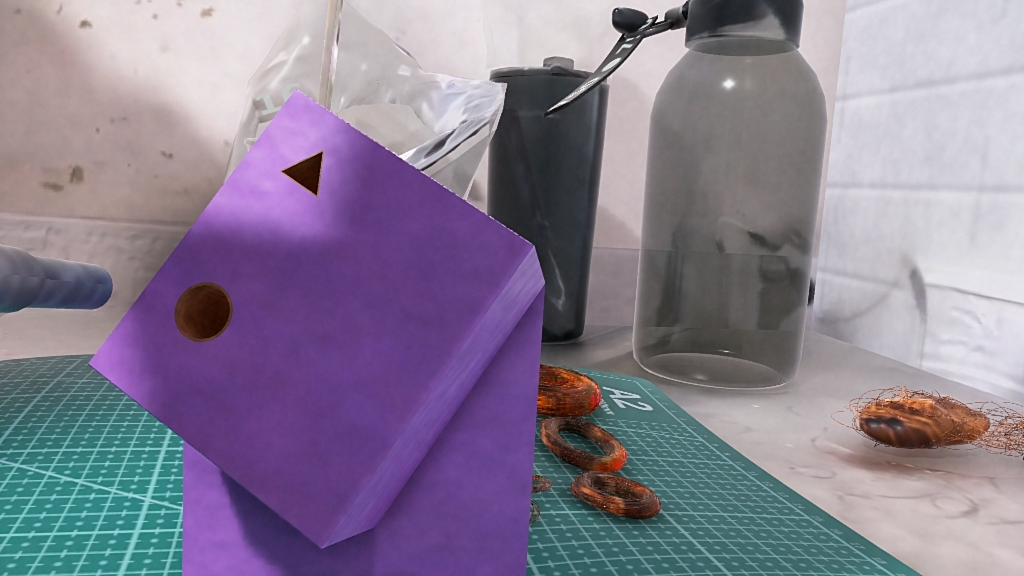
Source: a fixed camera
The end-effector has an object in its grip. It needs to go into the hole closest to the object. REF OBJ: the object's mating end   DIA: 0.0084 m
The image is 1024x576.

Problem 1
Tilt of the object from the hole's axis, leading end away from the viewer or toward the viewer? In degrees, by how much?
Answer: away, 2 degrees
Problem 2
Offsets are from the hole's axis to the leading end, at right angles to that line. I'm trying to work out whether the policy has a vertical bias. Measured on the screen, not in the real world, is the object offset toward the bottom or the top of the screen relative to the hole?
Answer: Bottom
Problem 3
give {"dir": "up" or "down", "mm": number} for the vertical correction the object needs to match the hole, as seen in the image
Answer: {"dir": "up", "mm": 1.4}
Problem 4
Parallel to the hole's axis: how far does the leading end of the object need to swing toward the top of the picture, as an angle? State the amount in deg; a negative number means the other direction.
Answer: -7
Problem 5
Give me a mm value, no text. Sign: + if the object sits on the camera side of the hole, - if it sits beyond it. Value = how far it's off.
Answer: -3.9
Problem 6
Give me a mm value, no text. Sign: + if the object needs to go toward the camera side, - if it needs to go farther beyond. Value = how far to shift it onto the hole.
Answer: 3.9
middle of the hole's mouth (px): (203, 311)
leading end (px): (95, 287)
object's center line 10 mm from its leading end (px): (48, 283)
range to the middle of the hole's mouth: 14.6 cm
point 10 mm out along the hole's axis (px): (173, 302)
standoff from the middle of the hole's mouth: 2.39 cm
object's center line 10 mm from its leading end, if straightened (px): (48, 273)
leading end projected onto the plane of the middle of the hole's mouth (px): (180, 313)
